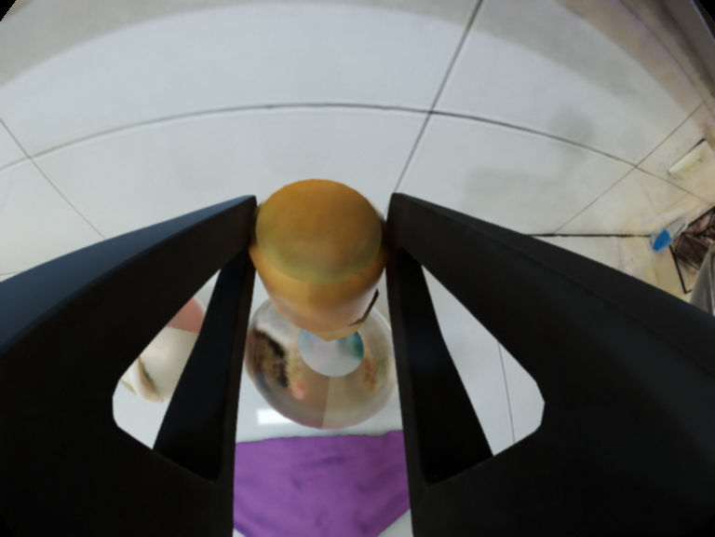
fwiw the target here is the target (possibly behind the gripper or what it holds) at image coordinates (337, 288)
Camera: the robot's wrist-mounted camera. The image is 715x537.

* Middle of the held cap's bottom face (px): [320, 279]
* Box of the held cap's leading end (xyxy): [265, 232, 374, 332]
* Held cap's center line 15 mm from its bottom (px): [322, 255]
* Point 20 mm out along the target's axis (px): [344, 265]
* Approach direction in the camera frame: [-0.16, 0.37, 0.91]
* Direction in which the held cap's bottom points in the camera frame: [-0.15, 0.44, 0.88]
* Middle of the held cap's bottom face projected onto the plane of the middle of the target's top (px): [319, 286]
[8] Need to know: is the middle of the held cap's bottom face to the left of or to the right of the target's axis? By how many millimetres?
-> 6 mm left
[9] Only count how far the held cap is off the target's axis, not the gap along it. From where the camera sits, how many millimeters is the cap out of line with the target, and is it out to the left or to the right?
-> 6 mm, to the left
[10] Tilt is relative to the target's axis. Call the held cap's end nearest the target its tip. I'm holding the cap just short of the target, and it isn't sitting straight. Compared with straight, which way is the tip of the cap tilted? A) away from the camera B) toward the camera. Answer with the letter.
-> B
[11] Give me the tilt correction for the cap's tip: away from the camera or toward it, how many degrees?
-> Away from the camera, 4°
